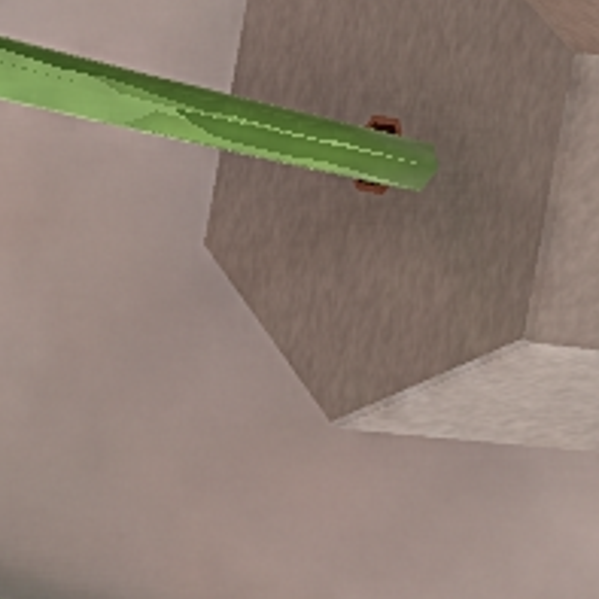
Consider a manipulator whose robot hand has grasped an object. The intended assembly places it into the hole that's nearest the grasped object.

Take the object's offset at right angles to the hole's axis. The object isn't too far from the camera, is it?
No, it isn't.
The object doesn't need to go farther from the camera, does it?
Yes, it does.
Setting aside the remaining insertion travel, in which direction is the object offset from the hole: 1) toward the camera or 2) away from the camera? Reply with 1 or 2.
1
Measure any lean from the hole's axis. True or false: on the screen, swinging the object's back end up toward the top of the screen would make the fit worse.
True
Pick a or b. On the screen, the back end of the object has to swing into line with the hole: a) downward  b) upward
a
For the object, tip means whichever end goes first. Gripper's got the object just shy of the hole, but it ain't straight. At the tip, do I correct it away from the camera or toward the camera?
Toward
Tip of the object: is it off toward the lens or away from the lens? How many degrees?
Away from the lens, 10°
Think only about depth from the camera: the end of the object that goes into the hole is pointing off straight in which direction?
Away from the camera
